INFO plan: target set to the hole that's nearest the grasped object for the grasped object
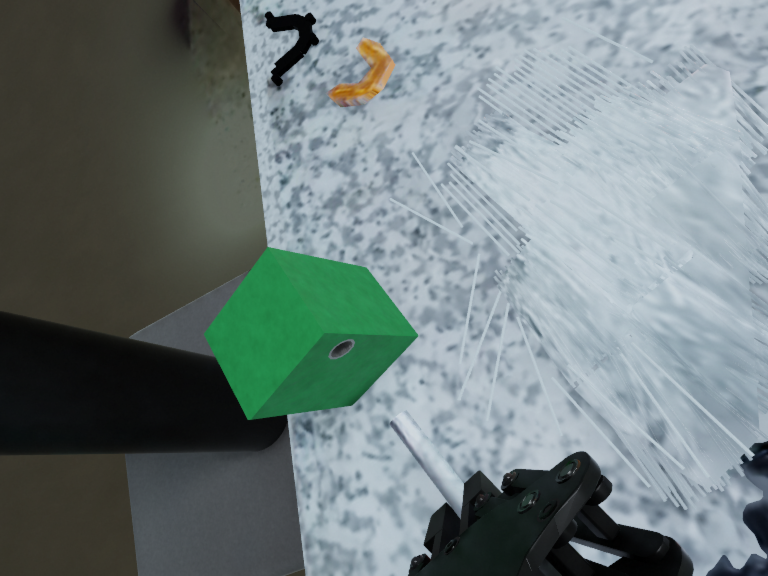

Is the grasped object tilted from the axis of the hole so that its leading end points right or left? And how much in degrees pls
Left, 3.2 degrees

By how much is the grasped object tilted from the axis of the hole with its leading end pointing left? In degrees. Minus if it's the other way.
3.2

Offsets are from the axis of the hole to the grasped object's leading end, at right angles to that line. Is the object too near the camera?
No

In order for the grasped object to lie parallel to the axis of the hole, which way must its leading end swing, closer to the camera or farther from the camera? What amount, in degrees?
Farther, 1.5 degrees
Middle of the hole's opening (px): [341, 349]
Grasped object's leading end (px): [398, 417]
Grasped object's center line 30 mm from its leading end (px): [453, 490]
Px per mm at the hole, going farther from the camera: 1.2
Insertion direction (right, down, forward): [-0.54, -0.70, 0.46]
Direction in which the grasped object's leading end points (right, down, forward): [-0.59, -0.68, 0.43]
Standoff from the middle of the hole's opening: 30.8 mm
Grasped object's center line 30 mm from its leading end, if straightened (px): [449, 493]
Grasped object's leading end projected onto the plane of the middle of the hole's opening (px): [353, 351]
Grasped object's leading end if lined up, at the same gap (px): [387, 418]
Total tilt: 3.6 degrees
